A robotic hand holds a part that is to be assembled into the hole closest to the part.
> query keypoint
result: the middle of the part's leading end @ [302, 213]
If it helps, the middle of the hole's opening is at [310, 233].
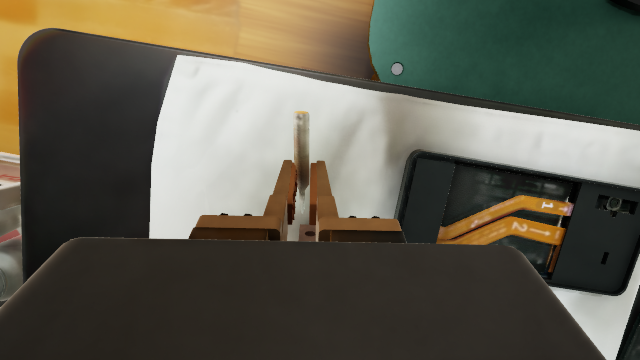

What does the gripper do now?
Swing the part's tail end 5° nearer to the camera, pivoting on its leading end. Shift the part 4.7 mm to the right and 18.5 mm further from the camera. Then push it straight in.
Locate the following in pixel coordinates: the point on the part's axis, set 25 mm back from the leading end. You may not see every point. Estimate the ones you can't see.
[301, 173]
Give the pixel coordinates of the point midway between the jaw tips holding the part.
[304, 172]
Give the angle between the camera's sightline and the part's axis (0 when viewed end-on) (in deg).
53
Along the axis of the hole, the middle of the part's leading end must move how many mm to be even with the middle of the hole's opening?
34.2 mm
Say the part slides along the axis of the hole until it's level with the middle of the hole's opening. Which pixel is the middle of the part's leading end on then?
[303, 255]
